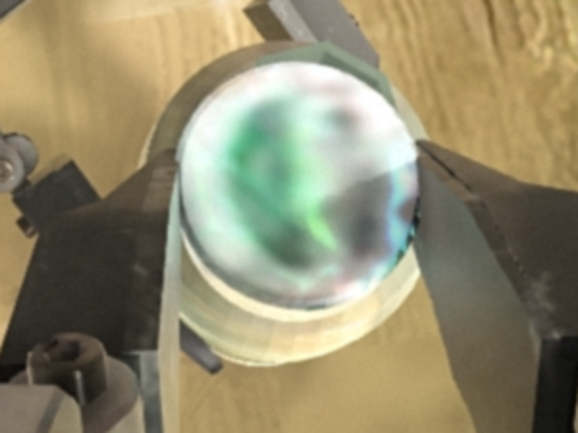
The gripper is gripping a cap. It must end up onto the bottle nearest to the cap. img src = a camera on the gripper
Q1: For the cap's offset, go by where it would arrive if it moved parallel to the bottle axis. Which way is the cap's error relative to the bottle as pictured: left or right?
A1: Left
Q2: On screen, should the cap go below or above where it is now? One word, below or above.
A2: above
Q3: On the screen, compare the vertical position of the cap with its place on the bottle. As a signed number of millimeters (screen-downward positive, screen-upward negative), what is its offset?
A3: +11.7 mm
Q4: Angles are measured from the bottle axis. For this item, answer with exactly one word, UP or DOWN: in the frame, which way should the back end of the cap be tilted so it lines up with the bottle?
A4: DOWN
